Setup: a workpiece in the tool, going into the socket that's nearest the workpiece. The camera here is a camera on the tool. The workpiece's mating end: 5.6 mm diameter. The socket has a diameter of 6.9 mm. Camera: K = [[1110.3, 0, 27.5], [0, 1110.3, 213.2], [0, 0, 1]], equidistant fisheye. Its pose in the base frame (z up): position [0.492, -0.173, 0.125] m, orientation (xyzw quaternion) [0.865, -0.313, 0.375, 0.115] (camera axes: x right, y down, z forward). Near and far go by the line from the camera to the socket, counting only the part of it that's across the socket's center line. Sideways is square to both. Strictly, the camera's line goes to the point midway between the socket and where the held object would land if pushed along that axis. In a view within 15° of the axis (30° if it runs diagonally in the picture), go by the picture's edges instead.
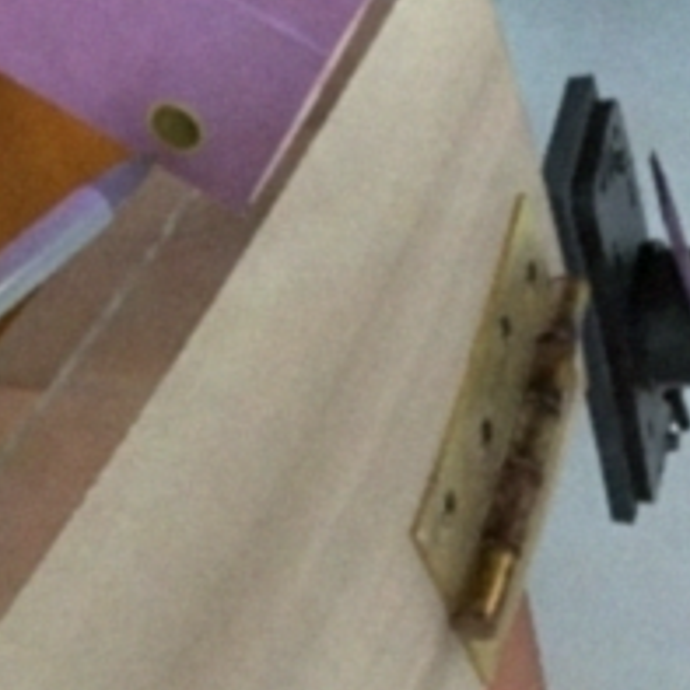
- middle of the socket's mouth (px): x=175, y=127
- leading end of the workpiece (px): x=154, y=156
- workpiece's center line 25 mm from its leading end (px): x=29, y=259
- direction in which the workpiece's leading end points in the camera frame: [0.64, -0.50, 0.58]
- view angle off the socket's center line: 47°
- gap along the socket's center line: 2.9 mm
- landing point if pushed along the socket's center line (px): x=164, y=142
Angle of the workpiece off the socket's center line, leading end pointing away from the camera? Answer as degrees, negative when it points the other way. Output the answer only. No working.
2
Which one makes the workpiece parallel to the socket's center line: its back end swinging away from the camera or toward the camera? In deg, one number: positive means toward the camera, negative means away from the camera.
-2
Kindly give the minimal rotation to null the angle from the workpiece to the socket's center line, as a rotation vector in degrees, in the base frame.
[0, 4, 9]
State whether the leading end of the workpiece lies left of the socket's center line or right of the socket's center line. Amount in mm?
0.0 mm
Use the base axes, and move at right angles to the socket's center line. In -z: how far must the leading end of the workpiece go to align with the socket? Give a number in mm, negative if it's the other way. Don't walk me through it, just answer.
-2.9
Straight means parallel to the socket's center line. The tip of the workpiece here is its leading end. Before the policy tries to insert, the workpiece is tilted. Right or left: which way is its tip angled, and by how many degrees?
Right, 10 degrees
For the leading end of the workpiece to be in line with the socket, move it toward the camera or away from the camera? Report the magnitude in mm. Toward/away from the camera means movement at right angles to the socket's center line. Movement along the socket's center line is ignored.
toward, 3.5 mm
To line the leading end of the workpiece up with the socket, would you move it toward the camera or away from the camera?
toward
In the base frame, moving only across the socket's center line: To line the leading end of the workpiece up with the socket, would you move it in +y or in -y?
+y
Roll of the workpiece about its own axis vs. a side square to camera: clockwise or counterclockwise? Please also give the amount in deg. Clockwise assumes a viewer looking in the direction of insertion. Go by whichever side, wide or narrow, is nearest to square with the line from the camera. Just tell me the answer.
counterclockwise, 7°
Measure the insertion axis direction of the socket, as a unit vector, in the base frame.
[1.00, 0.00, 0.00]
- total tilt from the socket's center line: 10°
